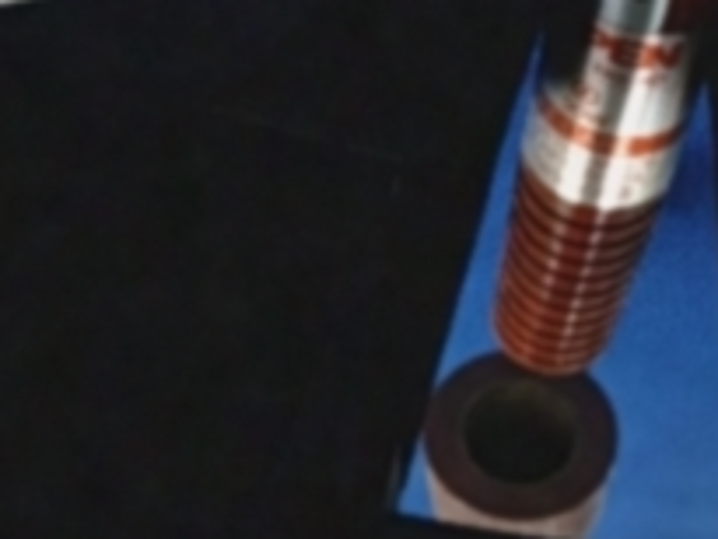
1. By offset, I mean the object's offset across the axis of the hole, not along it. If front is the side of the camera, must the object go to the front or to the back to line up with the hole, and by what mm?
To the front, 2.7 mm.

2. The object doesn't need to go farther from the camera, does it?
No, it doesn't.

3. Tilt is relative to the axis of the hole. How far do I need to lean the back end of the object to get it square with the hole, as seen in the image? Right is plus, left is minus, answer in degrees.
-5°

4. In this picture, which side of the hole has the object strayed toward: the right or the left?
It has strayed toward the right.

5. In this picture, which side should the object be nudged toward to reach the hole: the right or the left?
It should be nudged toward the left.

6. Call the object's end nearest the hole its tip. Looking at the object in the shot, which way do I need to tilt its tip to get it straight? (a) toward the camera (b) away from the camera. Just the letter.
b
